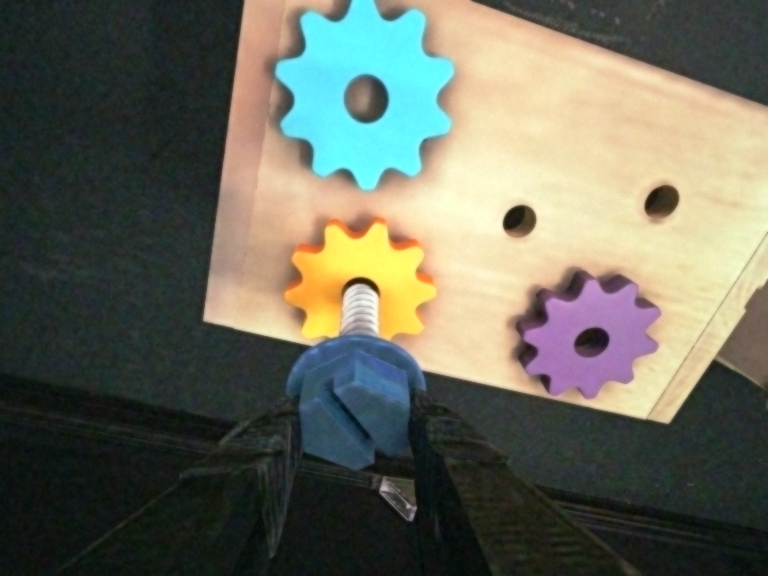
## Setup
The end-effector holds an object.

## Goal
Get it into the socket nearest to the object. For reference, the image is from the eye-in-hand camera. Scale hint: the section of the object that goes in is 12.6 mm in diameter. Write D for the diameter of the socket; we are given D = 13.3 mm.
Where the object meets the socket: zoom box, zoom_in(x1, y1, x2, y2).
zoom_in(250, 230, 410, 390)
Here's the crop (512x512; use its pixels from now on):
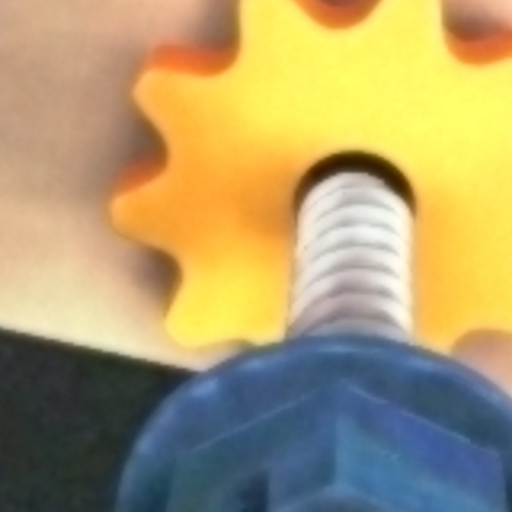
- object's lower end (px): (349,215)
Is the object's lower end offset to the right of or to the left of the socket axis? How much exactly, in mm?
0.5 mm left
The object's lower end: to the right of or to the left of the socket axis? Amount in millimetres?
0.5 mm left
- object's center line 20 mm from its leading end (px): (344,320)
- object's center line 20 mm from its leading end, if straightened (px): (345,302)
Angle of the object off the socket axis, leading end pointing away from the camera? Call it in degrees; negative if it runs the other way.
-6
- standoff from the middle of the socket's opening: 2.2 mm
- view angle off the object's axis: 30°
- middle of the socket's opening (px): (354,208)
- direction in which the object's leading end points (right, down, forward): [-0.03, -0.48, 0.88]
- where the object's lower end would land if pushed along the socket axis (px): (349,207)
